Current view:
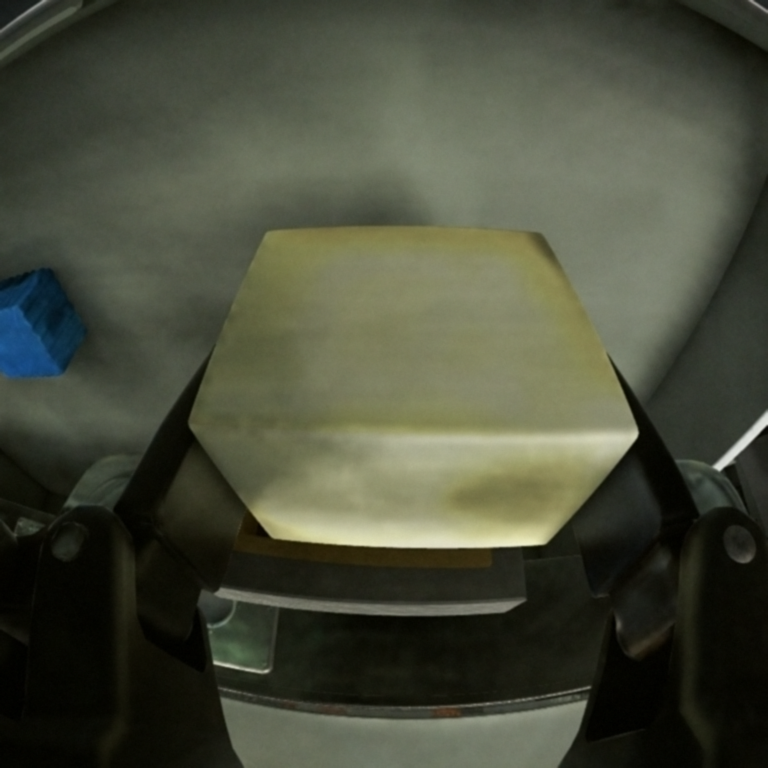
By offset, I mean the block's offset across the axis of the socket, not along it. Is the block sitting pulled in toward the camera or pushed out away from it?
Pulled in toward the camera, 9.4 mm.
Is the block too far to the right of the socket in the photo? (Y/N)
Y
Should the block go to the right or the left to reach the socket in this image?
The left
